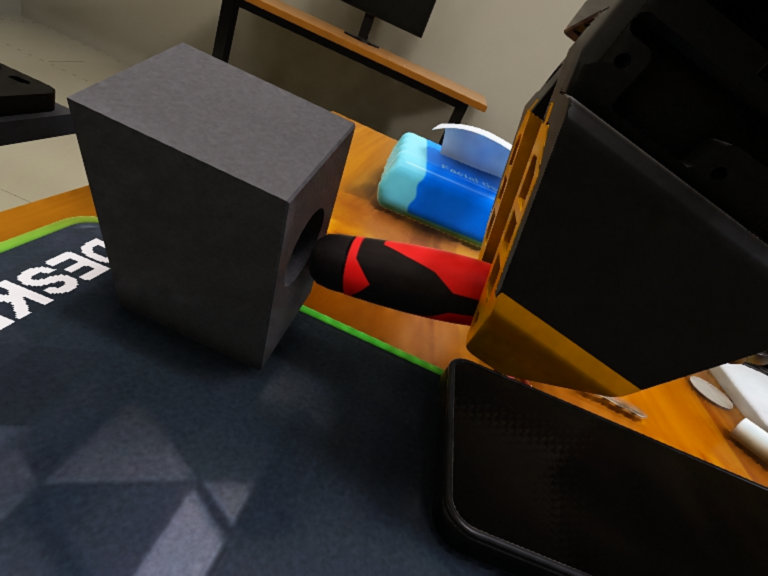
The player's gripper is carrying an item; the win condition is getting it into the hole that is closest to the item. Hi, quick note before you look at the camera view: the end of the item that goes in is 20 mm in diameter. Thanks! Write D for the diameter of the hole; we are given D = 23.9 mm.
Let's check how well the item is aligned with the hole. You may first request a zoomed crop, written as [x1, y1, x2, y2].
[220, 110, 530, 420]
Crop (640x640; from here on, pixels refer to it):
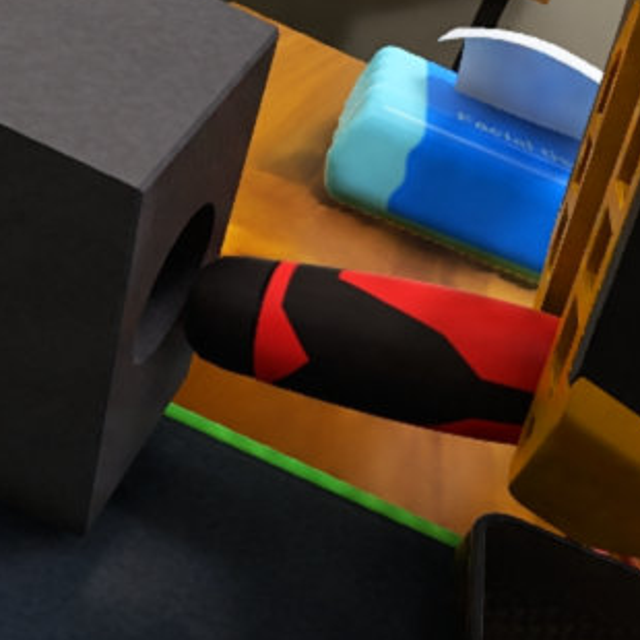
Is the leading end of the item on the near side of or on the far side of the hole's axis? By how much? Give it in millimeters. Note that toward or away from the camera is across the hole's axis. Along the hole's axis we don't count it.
far side, 11.3 mm
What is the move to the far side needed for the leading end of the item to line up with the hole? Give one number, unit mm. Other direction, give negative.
-11.3
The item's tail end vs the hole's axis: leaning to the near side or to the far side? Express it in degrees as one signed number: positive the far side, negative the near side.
-8.0
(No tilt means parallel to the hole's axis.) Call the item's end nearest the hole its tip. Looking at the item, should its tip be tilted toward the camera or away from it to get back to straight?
toward
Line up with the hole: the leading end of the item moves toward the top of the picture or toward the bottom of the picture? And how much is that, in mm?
up, 1.5 mm
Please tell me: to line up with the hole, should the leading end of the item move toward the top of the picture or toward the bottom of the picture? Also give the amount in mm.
up, 1.5 mm
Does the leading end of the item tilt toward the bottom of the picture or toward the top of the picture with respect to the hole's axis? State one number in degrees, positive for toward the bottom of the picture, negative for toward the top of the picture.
11.9
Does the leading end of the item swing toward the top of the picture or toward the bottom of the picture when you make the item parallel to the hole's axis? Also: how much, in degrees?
up, 11.9°
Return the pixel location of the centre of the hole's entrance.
(175, 283)
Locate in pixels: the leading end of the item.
(190, 302)
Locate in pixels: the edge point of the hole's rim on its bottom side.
(137, 363)
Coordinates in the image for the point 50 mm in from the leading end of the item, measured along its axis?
(525, 379)
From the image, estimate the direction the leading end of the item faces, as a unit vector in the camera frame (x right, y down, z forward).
[-0.96, -0.23, 0.14]
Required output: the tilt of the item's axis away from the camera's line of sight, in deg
72.0°
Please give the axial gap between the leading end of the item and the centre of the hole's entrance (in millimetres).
0.9 mm
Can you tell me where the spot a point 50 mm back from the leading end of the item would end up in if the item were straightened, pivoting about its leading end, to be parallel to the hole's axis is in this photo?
(496, 446)
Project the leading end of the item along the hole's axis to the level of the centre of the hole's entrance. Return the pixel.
(184, 299)
